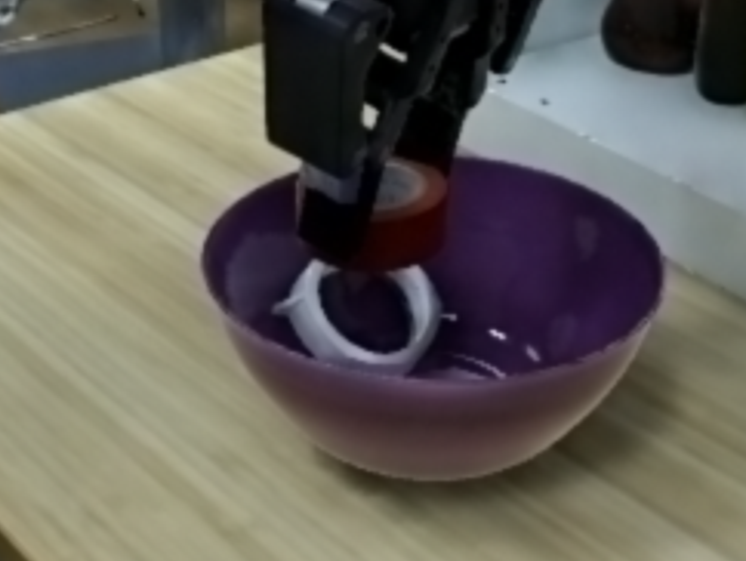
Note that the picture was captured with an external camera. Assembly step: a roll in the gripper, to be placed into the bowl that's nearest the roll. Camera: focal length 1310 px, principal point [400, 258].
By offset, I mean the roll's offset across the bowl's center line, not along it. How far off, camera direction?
6.1 mm too far from the camera.
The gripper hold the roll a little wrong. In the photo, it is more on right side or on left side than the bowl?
Left side
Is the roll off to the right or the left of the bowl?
It's off to the left.
